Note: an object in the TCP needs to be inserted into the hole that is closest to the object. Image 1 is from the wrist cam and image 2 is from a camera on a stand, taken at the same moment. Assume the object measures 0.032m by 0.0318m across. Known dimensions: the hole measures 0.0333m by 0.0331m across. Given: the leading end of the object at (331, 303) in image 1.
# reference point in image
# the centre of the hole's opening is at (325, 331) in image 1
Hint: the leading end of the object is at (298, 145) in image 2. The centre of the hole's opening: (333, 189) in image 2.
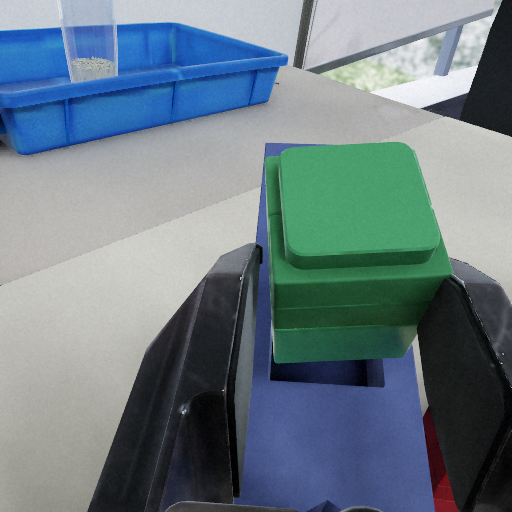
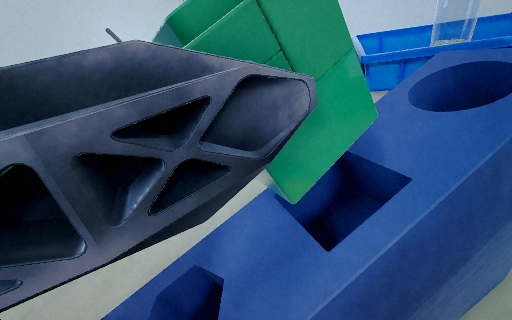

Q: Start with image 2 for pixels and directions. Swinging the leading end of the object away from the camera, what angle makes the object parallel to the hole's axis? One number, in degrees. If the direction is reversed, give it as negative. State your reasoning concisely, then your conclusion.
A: If it were straight, the object would be seen about 58° from end-on
It's seen about 57° from end-on
Its back end leans 58 - 57 = 1° nearer to the camera, so its leading end points further from the camera
Answer: -1
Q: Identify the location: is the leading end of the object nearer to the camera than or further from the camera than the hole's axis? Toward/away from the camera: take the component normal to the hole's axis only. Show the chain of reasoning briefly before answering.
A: Image 2: leading end at (298, 145), hole at (333, 189)
Image 1: leading end at (331, 303), hole at (325, 331)
Let g be the gap along the axis, d the offset away from image 2's camera, and s the offset to the right in image 2
s ≈ -3.5 mm
In image 2 it looks 15.5 mm out along the axis: 0.72 g + 0.7 d + 0.02 s = 15.5
In image 1 it looks 0.1 mm across the axis (right is positive): -0.98 d + 0.2 s = 0.1
Solving: g = 22.4 mm, d = -0.8 mm
Answer: Nearer
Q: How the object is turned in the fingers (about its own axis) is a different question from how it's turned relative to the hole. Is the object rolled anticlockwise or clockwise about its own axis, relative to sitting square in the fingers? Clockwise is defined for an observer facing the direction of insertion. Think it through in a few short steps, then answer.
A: Across its leading end, its midline runs from (260, 182) to (333, 110)
Square in the fingers, that would run from (257, 180) to (337, 111)
So it's rolled about 6° anticlockwise
Answer: Anticlockwise
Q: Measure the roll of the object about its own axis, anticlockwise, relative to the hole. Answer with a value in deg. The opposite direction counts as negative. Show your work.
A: Across its leading end, its midline runs from (260, 182) to (333, 110)
Matched to the hole, that would run from (257, 180) to (337, 111)
So it's rolled about 6° anticlockwise
Answer: 6
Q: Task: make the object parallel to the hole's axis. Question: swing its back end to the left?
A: No
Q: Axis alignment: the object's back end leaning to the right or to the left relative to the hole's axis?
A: Left
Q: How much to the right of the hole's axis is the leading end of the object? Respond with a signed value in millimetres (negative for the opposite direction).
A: -3.5
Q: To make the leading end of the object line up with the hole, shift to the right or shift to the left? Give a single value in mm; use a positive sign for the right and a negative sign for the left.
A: 3.5
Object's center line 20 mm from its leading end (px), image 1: (340, 261)
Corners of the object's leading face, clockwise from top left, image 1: (267, 255), (381, 250), (405, 357), (274, 364)
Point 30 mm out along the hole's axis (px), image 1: (336, 275)
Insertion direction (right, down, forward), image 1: [0.03, 0.60, 0.80]
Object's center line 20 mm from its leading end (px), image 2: (263, 88)
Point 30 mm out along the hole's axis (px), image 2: (299, 118)
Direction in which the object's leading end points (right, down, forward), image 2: [0.53, 0.69, 0.50]
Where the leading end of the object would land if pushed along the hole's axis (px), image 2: (324, 195)
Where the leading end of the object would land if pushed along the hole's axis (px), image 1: (323, 342)
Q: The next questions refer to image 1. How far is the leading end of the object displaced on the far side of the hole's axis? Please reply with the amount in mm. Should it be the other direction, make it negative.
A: -3.6
